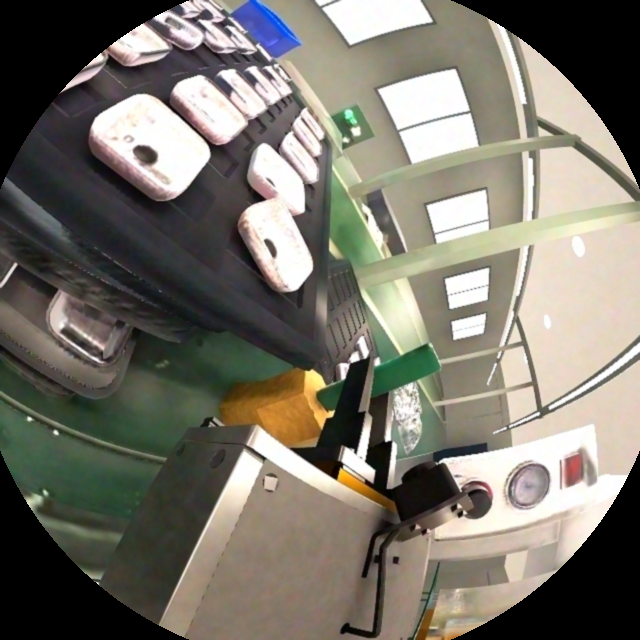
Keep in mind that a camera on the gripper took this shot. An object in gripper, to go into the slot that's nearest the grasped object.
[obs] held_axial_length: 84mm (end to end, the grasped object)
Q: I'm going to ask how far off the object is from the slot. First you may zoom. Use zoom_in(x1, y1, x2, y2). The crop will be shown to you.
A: zoom_in(270, 300, 430, 460)
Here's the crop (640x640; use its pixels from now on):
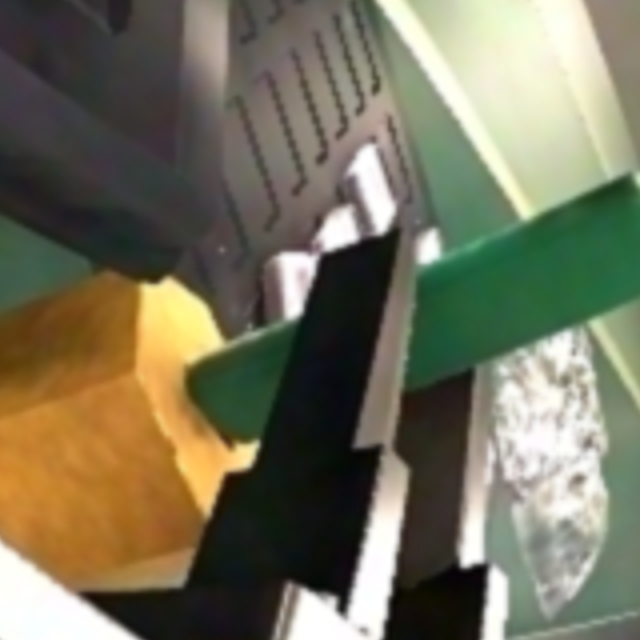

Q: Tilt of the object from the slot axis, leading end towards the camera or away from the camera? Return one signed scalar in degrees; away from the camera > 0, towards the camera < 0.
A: 13.9

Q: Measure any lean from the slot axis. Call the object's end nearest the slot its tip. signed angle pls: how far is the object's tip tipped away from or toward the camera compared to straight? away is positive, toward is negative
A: +13.9°

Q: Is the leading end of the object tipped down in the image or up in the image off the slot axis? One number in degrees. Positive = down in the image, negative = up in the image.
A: -1.3

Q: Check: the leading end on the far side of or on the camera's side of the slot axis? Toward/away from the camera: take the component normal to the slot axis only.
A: Camera's side
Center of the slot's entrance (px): x=211, y=407
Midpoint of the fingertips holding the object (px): x=409, y=311
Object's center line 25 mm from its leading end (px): x=335, y=360
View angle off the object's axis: 59.4 degrees
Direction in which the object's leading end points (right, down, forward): [-0.81, 0.43, 0.40]
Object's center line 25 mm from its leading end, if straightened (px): x=343, y=353
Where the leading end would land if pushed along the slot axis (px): x=193, y=410
